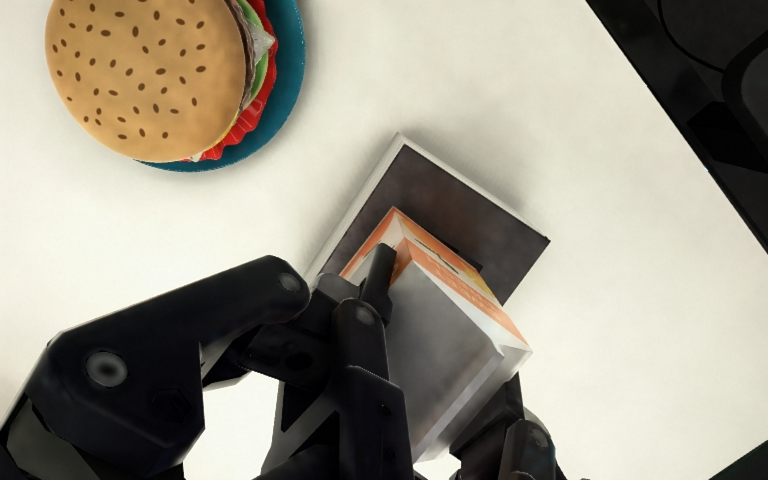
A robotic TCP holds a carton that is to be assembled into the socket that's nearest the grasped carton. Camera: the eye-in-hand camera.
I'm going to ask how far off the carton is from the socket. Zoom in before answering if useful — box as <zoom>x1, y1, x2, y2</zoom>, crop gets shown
<zoom>230, 100, 600, 470</zoom>
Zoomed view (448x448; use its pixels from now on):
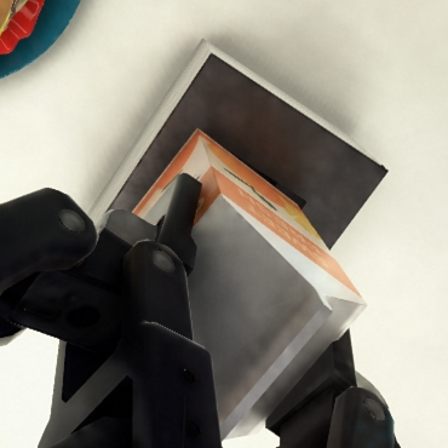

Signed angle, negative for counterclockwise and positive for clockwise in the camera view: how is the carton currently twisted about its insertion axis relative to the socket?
5°

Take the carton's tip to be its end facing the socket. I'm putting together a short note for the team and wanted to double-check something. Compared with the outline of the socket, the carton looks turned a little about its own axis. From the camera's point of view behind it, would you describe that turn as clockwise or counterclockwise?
Clockwise

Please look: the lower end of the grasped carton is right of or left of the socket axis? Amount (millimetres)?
Left, 1.9 mm

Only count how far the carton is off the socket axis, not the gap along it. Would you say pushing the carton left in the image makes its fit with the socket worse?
Yes

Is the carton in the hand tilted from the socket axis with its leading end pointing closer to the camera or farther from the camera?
Farther

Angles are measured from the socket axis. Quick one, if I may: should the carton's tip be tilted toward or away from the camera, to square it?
Toward

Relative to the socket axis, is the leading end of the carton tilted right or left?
Left

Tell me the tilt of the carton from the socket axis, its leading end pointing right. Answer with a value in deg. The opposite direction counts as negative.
-2

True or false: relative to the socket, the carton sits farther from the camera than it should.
False

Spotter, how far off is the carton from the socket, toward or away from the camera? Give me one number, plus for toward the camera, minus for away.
+3.3 mm
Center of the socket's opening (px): (217, 217)
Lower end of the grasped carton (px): (210, 214)
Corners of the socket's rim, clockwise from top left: (197, 130), (307, 201), (236, 299), (127, 234)
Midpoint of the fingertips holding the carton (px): (240, 253)
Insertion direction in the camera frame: [-0.03, -0.26, 0.97]
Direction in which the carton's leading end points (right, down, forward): [-0.06, -0.22, 0.97]
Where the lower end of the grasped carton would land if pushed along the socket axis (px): (209, 209)
